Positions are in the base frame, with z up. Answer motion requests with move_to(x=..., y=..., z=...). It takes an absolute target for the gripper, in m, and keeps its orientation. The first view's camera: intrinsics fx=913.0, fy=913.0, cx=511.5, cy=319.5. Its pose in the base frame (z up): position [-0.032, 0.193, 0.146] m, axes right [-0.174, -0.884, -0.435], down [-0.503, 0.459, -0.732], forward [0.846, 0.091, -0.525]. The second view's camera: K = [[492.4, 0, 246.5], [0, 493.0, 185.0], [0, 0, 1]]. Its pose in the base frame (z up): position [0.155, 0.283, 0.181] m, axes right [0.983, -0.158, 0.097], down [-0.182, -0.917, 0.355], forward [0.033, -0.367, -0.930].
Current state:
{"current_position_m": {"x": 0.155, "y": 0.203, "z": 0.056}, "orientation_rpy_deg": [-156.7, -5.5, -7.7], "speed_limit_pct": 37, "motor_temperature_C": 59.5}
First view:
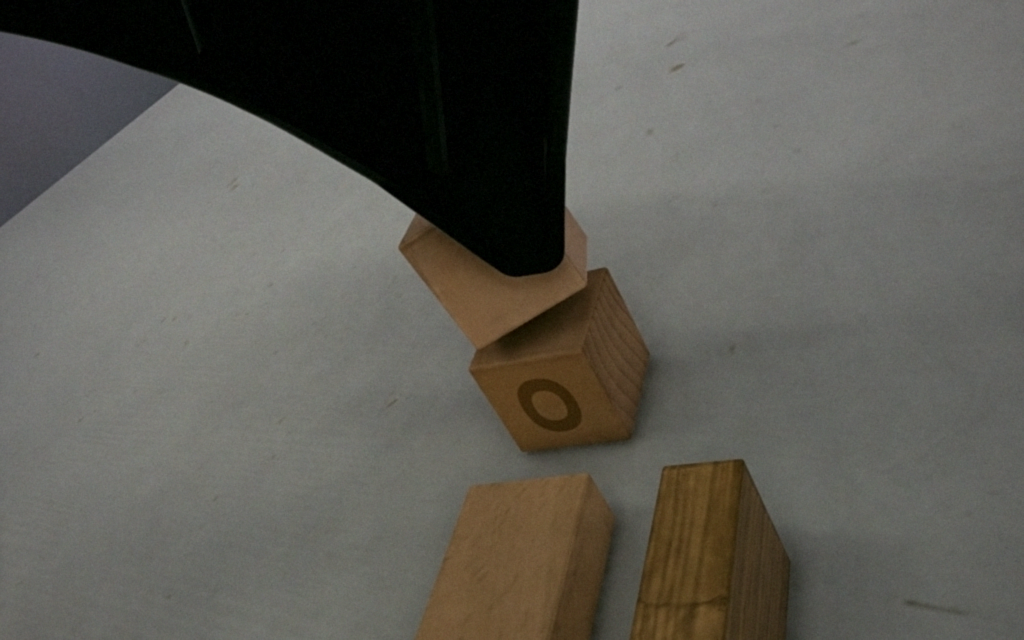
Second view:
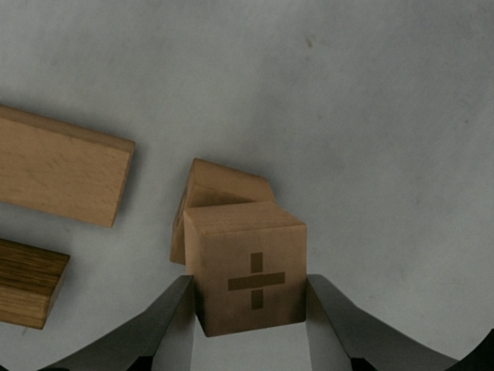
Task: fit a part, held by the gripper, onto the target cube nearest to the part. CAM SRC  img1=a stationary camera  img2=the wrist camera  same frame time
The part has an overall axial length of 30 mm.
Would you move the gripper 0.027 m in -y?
move_to(x=0.155, y=0.176, z=0.056)
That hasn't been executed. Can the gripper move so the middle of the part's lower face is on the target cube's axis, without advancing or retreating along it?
move_to(x=0.154, y=0.205, z=0.056)
